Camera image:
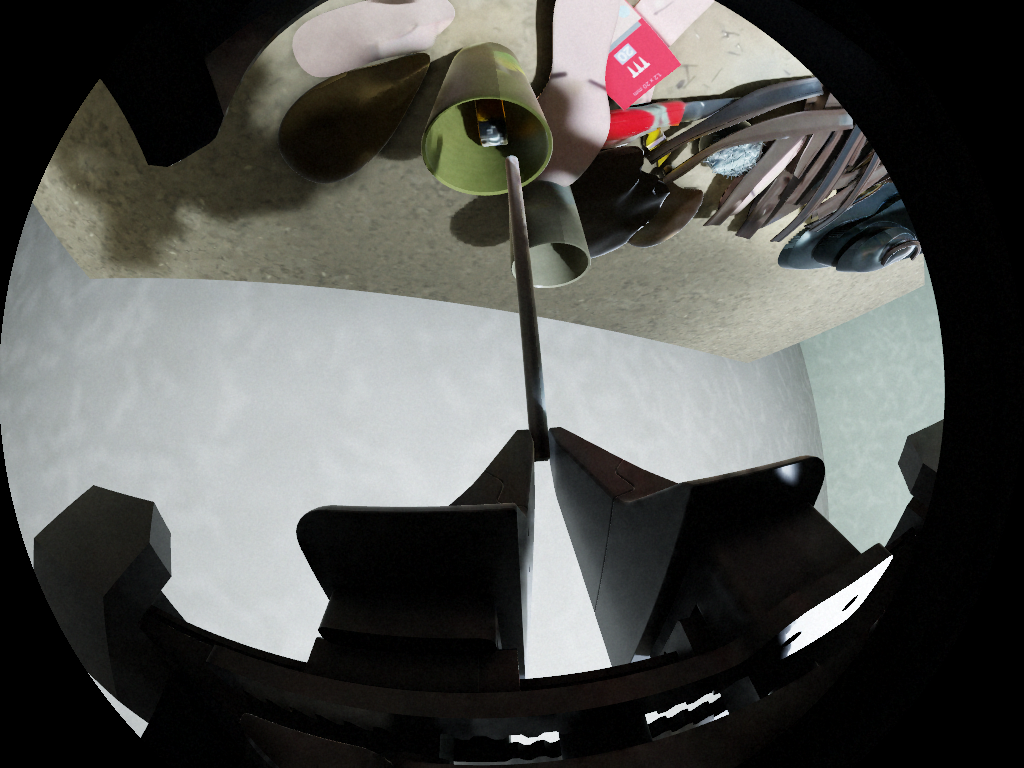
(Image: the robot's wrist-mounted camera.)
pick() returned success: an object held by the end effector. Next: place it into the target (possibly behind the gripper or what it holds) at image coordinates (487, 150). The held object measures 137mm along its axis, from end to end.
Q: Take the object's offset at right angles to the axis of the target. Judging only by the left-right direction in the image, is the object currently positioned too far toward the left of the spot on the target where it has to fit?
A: No

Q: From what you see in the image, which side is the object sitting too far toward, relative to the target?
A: The right

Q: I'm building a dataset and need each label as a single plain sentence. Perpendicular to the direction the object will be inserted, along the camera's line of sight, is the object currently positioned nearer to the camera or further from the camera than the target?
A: It is positioned nearer to the camera.

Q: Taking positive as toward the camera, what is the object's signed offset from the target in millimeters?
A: +14.1 mm

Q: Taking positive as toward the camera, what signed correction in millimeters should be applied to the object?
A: -14.1 mm
